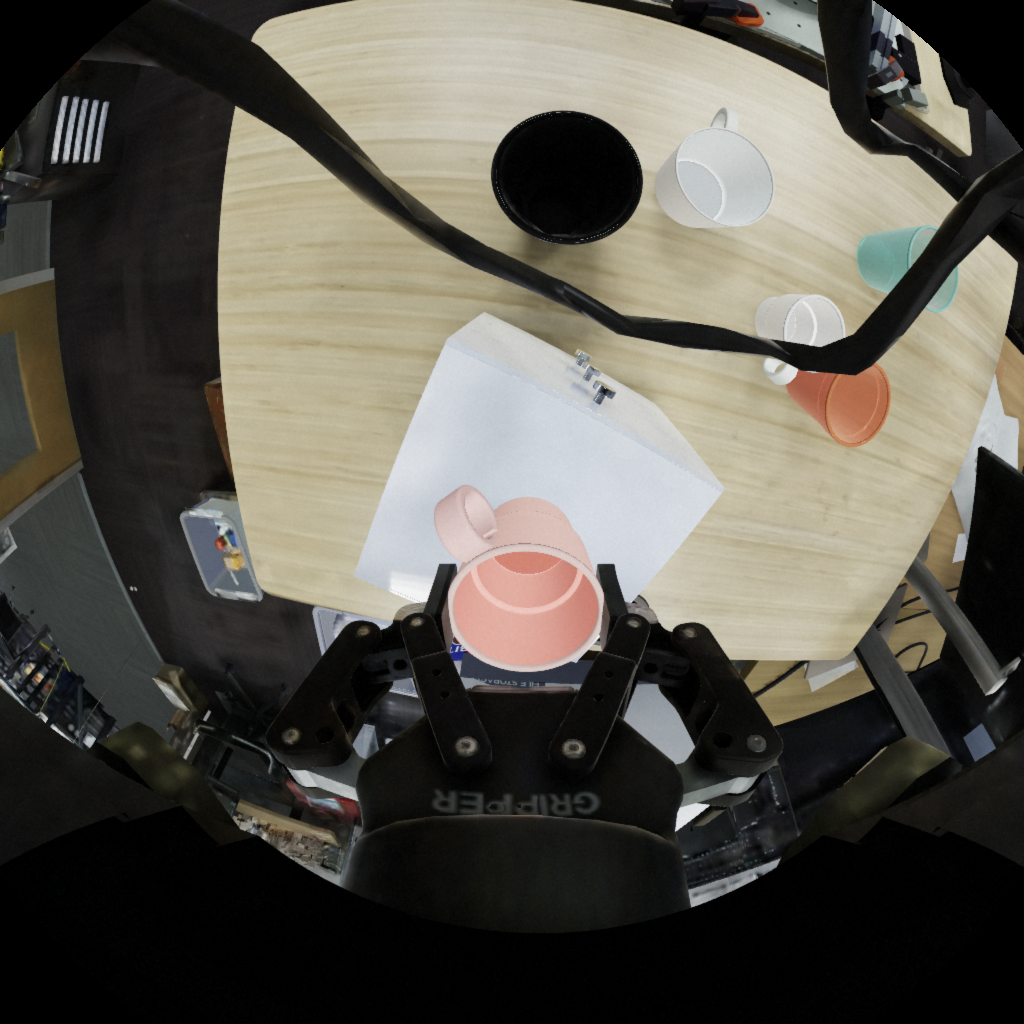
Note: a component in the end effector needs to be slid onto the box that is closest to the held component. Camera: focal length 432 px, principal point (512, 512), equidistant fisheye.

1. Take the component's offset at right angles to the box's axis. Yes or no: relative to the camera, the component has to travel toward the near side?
No

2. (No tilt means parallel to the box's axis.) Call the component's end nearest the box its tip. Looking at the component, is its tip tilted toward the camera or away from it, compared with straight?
away
